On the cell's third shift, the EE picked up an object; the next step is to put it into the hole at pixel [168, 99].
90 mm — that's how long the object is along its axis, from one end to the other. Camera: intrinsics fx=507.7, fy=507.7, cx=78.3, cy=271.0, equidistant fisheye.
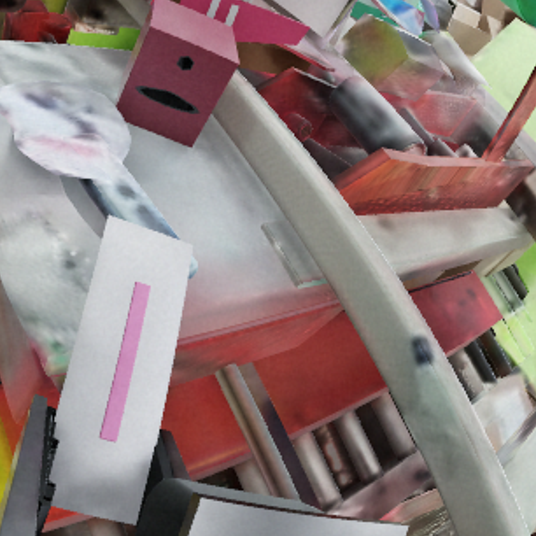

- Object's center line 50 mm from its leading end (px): (119, 377)
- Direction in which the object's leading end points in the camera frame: [0.24, -0.87, 0.43]
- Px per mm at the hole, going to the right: 1.9
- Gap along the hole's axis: 113.5 mm
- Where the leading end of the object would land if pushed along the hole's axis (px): (167, 73)

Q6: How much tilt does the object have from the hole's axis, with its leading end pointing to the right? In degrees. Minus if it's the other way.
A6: +4

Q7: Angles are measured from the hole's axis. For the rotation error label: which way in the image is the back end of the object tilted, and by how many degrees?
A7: Left, 4°

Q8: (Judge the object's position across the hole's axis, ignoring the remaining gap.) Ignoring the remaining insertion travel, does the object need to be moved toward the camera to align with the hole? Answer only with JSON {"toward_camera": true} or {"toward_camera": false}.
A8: {"toward_camera": false}

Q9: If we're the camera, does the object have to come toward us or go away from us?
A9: away from us

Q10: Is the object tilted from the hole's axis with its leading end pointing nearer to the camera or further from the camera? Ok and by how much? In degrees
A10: Nearer, 14°

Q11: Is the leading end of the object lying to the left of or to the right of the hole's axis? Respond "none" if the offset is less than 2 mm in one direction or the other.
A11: none
